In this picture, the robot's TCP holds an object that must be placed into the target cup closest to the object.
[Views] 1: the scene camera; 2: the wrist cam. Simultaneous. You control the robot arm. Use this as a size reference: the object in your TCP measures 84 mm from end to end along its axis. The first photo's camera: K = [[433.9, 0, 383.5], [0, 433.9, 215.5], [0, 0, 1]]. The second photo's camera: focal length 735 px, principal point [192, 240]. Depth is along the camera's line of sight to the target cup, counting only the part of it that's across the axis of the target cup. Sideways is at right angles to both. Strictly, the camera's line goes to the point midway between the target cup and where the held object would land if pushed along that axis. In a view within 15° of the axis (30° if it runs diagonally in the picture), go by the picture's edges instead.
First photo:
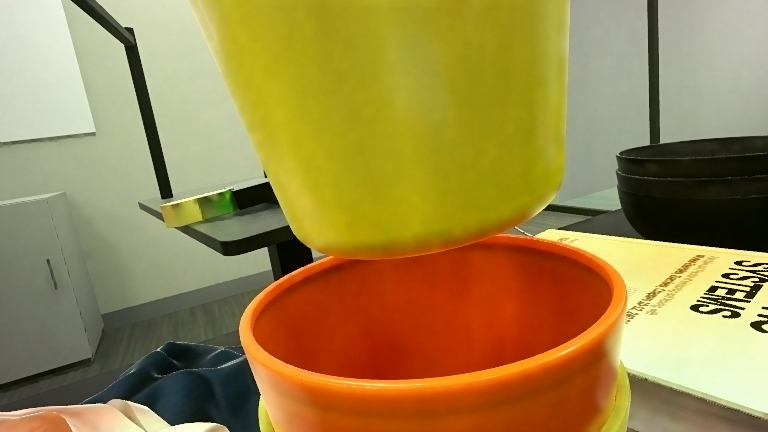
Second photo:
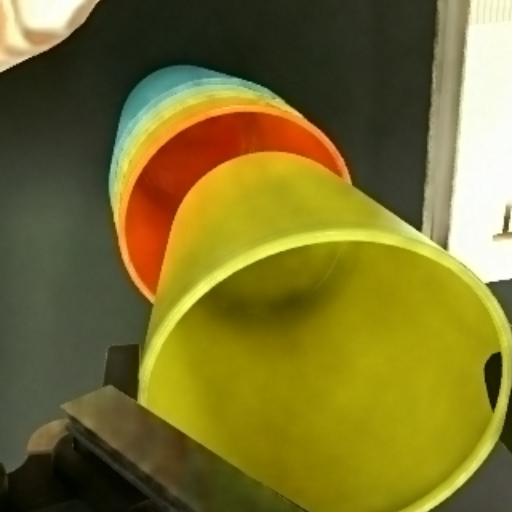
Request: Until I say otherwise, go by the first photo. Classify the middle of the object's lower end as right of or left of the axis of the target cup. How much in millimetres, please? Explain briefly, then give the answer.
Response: Leading end at [426, 216], target cup at [422, 281]
Gap along the axis ≈ 13.5 mm
Pushed straight in, it lands at [433, 274]
Its miss has a component of 11.5 px right
Scale that way ≈ 4.53 px/mm
Offset = 11.5 / 4.53 = 2.5 mm
=> 2.5 mm right
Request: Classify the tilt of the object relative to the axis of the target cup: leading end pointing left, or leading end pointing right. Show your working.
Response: Leading end at [426, 216]
30 mm back along its center line: [397, 76]
If it were straight, that would be at [409, 74]
The difference has a component of 11.6 px left
At about 4.93 px/mm, that's 11.6 / 4.93 = 2.4 mm
Its rear end leans asin(2.4 / 30) = 5° that way, so its leading end points right
=> right
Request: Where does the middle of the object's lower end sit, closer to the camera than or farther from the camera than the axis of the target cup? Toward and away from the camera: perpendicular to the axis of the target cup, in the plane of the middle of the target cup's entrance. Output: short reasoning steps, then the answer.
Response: The first photo: leading end at [426, 216], target cup at [422, 281]
The second photo: leading end at [262, 236], target cup at [239, 224]
Let g be the gap along the axis, d the offset away from the first photo's camera, and s the offset to the right in the first photo
s ≈ 2.5 mm
In the first photo it looks 13.9 mm out along the axis: 0.94 g + 0.35 d = 13.9
In the second photo it looks 4.3 mm across the axis (right is positive): 0.92 d + 0.39 s = 4.3
Solving: g = 13.4 mm, d = 3.6 mm
=> farther
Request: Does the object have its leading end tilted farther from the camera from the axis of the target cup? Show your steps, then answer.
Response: If it were straight, the object would be seen about 78° from end-on
It's seen about 74° from end-on
Its rear end leans 78 - 74 = 4° closer to the camera, so its leading end points farther from the camera
=> yes
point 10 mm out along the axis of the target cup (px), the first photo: [417, 236]
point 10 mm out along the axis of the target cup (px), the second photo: [246, 236]
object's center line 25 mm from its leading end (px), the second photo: [277, 273]
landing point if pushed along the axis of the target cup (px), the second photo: [251, 219]
